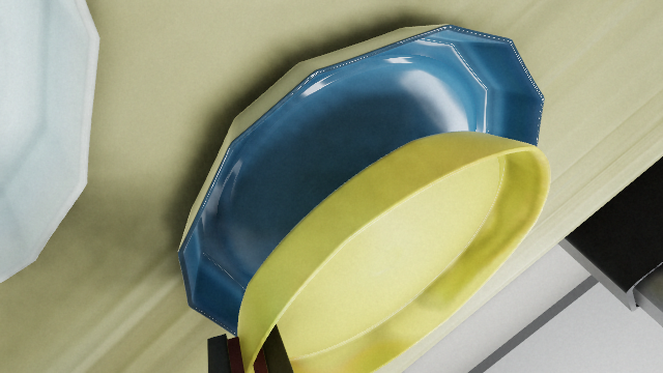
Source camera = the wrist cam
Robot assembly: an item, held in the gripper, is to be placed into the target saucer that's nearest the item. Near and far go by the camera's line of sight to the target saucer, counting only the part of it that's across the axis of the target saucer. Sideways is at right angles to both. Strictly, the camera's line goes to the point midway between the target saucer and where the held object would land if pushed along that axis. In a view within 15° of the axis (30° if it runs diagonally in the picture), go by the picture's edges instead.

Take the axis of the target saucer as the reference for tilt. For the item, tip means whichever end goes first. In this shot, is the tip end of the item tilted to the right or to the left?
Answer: It's tilted to the left.
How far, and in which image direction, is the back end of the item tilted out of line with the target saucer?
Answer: 3.5° to the right
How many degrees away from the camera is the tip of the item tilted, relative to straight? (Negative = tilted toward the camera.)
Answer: -4.6°
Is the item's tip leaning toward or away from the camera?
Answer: It's leaning toward the camera.
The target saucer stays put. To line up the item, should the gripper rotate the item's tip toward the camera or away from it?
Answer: Rotate the tip 4.6° away from the camera.
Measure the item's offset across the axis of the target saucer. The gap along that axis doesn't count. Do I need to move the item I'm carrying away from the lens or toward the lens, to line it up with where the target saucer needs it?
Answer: I need to move it away from the lens.
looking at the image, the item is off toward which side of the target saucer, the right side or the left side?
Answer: the left side
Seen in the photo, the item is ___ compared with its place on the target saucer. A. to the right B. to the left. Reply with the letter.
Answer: B
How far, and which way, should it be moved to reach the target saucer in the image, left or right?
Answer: 7.9 mm right
